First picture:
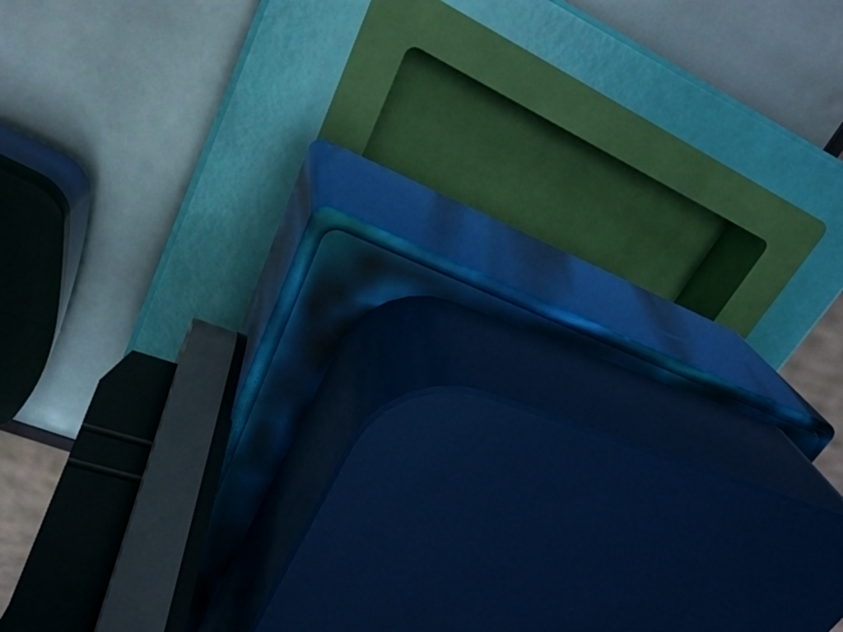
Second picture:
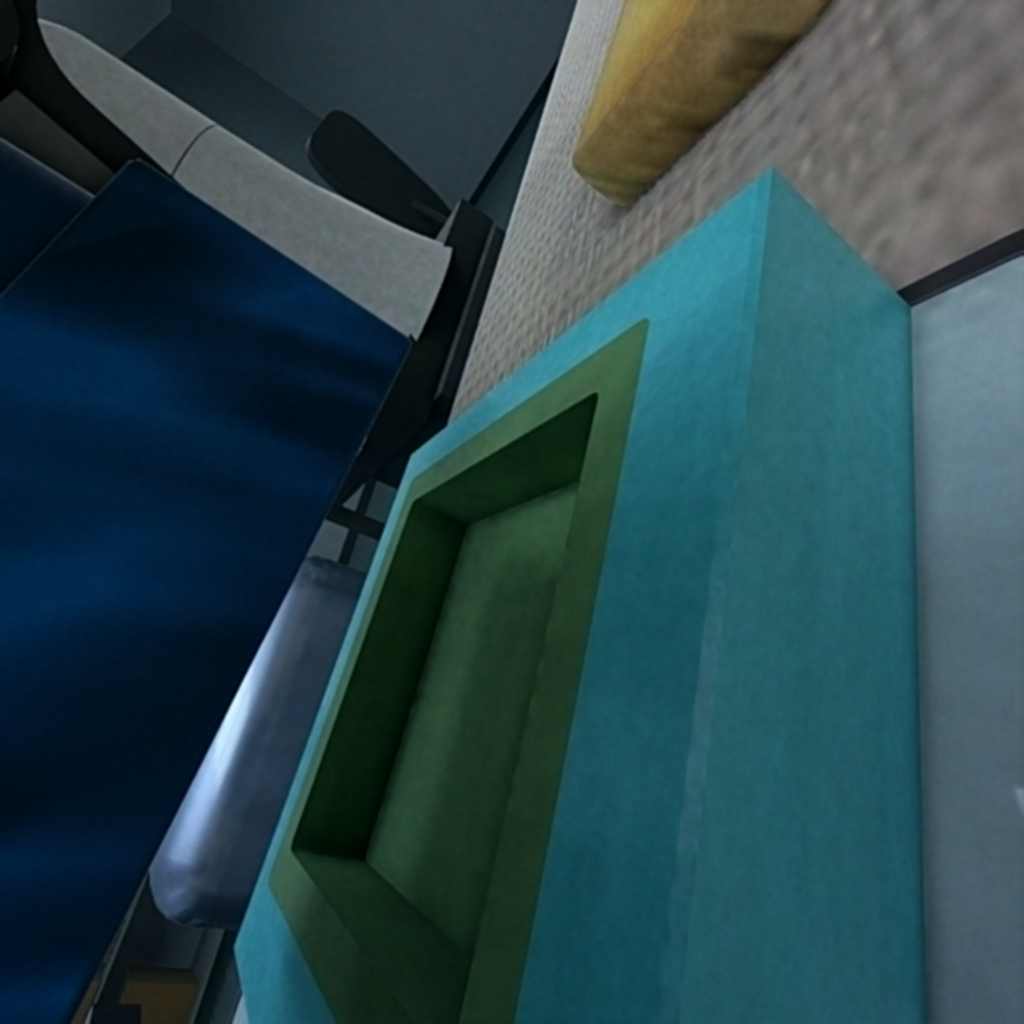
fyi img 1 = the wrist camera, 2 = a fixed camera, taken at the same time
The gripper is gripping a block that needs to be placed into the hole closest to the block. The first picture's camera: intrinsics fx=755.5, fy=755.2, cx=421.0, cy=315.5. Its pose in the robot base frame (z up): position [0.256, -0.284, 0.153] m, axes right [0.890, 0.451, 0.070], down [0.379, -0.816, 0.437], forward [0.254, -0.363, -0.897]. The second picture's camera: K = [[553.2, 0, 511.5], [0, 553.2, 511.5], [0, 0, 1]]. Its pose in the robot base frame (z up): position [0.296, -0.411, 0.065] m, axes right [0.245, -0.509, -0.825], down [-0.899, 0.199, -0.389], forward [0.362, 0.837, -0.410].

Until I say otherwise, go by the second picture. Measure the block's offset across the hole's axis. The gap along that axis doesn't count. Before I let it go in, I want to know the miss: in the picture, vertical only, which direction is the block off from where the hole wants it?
Down
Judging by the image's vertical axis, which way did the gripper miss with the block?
Down
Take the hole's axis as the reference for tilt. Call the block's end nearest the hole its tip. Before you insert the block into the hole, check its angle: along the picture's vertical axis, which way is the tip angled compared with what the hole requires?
Down
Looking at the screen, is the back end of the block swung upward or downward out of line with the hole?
upward
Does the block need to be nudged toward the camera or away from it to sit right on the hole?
Away from it
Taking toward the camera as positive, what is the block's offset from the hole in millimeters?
9.7 mm
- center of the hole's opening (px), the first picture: (502, 319)
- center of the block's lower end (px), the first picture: (441, 427)
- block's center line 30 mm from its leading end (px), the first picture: (483, 587)
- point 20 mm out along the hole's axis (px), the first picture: (523, 376)
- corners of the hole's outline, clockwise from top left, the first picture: (411, 45), (775, 237), (569, 519), (244, 399)
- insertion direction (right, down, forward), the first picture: [-0.07, -0.44, 0.90]
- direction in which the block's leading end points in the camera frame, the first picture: [-0.14, -0.47, 0.87]
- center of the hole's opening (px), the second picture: (417, 660)
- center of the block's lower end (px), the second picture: (203, 684)
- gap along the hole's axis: 27.6 mm
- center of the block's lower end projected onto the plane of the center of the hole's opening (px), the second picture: (419, 738)
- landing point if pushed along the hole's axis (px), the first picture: (427, 340)
